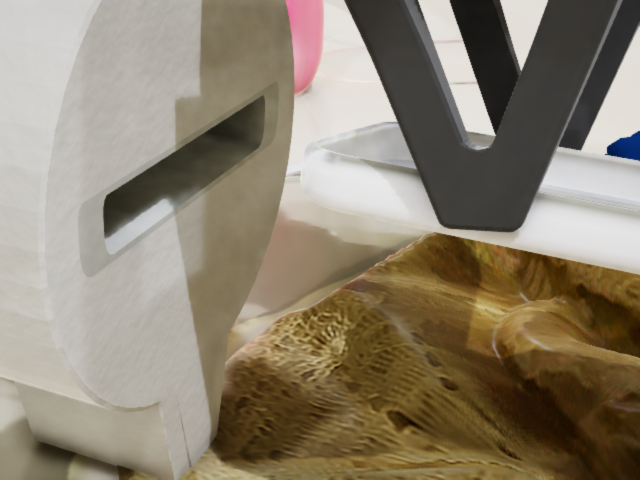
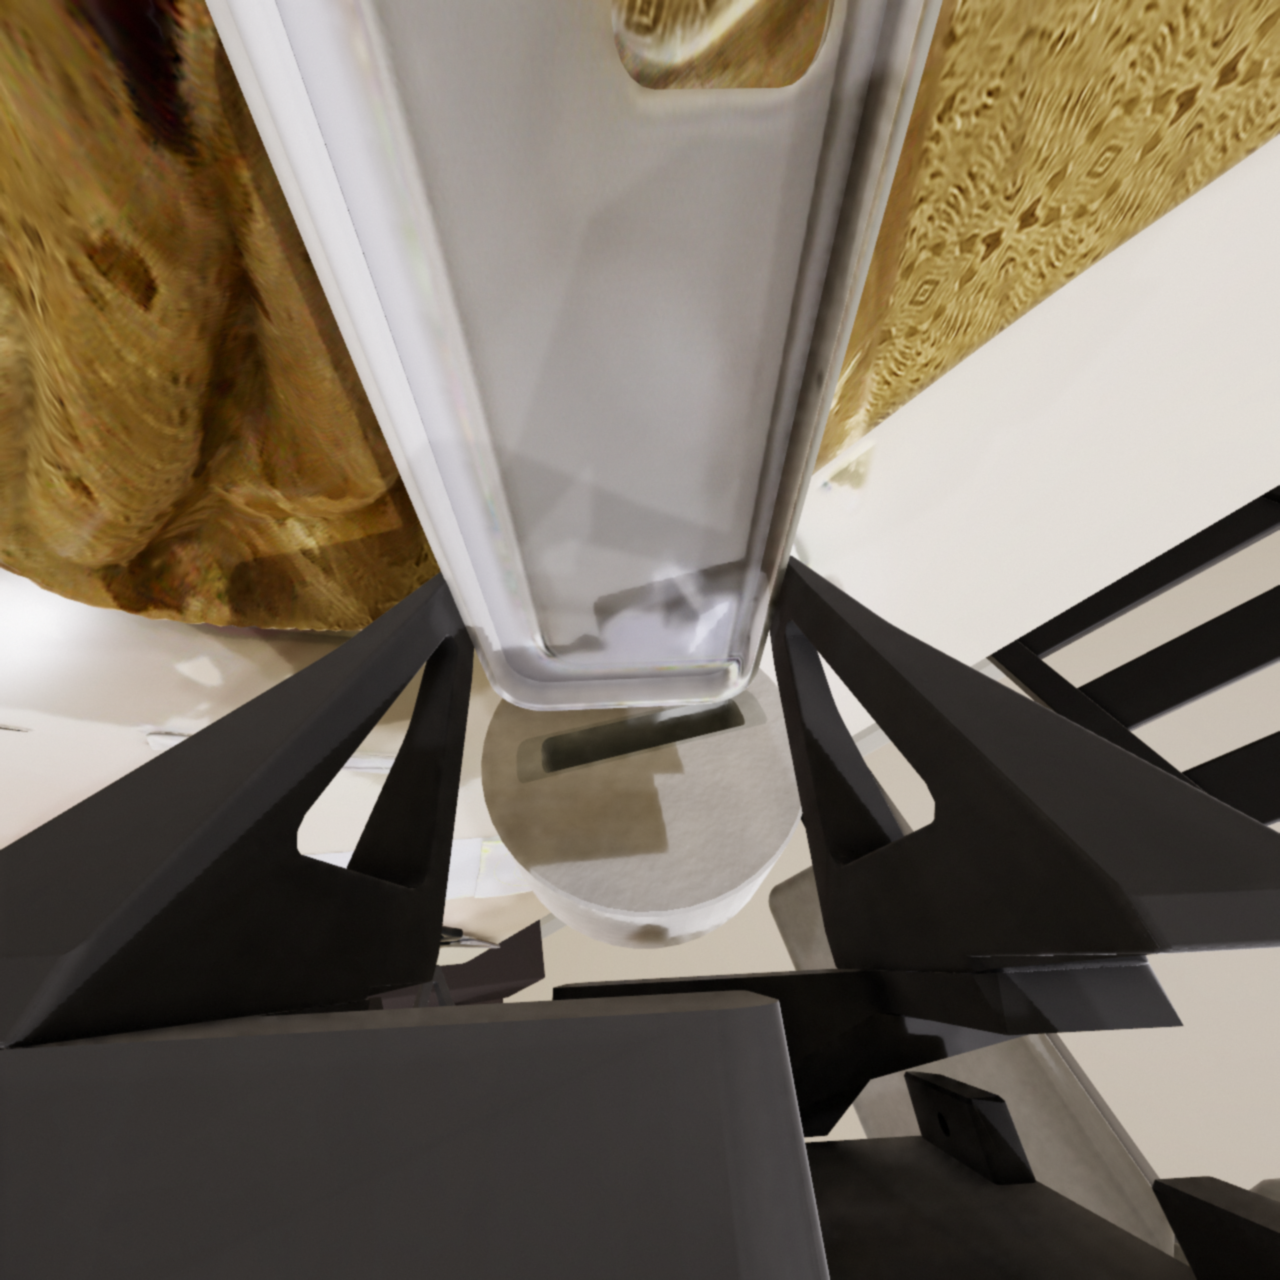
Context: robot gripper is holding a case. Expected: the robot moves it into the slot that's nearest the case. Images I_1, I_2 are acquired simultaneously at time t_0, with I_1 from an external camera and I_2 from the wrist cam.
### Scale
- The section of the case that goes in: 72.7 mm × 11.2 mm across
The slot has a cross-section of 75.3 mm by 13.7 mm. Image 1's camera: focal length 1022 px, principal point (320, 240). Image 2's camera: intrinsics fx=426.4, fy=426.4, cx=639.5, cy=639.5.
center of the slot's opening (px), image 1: (195, 166)
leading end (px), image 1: (341, 152)
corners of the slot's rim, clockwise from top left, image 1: (102, 198), (265, 93), (264, 143), (105, 260)
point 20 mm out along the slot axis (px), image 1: (273, 182)
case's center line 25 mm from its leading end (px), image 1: (450, 173)
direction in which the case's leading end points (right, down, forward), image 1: [-0.93, -0.20, 0.31]
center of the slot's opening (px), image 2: (644, 731)
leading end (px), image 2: (626, 695)
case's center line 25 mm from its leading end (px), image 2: (623, 635)
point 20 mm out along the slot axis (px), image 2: (645, 698)
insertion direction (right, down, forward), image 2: [0.00, 0.71, 0.71]
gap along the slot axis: 32.9 mm
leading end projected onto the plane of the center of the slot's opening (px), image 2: (628, 753)
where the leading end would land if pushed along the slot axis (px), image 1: (211, 128)

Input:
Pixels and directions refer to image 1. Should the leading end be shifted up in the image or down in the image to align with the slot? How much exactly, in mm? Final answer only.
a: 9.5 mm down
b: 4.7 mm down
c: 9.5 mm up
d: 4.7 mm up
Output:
a

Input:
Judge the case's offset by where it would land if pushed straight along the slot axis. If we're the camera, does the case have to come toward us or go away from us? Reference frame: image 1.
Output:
toward us

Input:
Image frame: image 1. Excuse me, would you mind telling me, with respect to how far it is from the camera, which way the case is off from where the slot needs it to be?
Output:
Too far from the camera

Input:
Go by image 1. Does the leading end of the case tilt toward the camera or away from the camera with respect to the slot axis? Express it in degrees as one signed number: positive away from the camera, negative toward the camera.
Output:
-1.0

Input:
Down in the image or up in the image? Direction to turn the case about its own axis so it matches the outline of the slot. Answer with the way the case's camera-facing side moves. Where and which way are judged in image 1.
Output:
down

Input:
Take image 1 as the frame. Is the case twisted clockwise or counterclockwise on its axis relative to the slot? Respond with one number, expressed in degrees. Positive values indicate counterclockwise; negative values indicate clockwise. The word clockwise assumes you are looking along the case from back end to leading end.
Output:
-13.0
